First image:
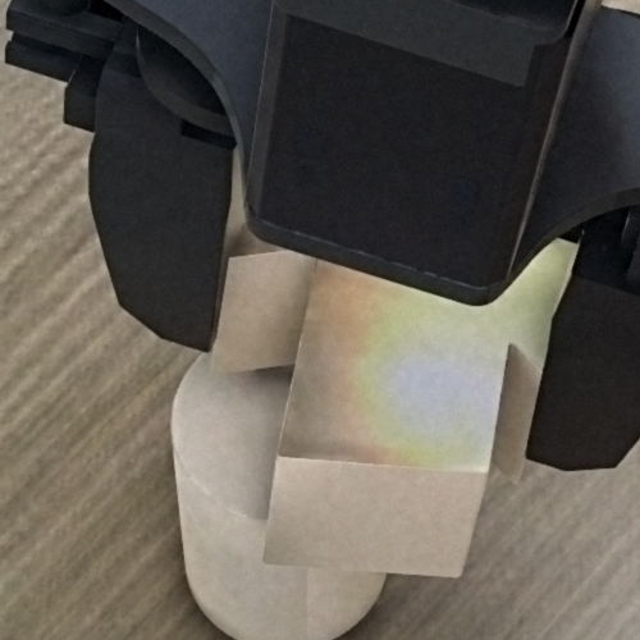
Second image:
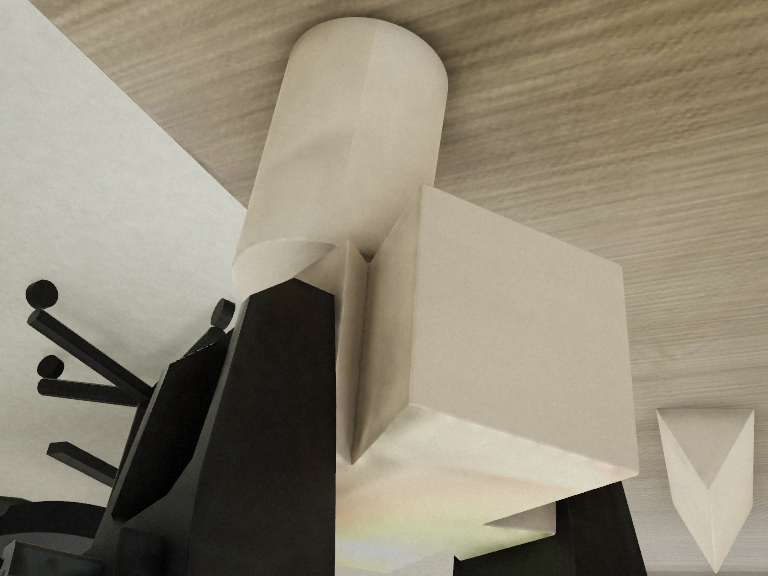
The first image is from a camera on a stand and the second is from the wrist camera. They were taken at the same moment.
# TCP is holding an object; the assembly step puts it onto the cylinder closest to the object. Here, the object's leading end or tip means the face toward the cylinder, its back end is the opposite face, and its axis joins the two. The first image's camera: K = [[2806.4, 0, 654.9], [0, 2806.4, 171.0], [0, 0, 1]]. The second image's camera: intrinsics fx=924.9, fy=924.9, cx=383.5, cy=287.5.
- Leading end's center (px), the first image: (388, 367)
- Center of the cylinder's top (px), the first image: (283, 418)
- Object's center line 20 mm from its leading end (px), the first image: (403, 290)
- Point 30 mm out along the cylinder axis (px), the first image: (281, 312)
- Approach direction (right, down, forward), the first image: [-0.10, 0.51, 0.86]
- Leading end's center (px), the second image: (412, 324)
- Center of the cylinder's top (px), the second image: (322, 293)
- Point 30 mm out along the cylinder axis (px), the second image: (284, 475)
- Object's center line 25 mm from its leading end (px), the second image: (404, 481)
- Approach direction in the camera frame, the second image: [0.15, -0.85, 0.51]
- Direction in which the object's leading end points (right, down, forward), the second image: [0.06, -0.85, 0.53]
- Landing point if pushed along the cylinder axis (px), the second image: (415, 303)
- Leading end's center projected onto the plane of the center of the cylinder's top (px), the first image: (387, 379)
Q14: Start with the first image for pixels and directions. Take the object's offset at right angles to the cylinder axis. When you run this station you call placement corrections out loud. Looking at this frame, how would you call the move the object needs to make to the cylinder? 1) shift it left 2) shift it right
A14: 1
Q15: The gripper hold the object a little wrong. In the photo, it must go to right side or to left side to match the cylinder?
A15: Left side
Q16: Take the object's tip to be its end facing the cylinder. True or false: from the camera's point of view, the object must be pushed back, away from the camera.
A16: False
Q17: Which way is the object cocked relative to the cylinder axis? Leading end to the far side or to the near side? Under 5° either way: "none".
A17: none
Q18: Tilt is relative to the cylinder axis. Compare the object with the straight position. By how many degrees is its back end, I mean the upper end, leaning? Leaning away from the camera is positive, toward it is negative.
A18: +2.5°
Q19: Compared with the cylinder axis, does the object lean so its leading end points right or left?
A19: Left
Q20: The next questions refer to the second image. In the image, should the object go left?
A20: Yes
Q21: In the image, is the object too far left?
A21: No
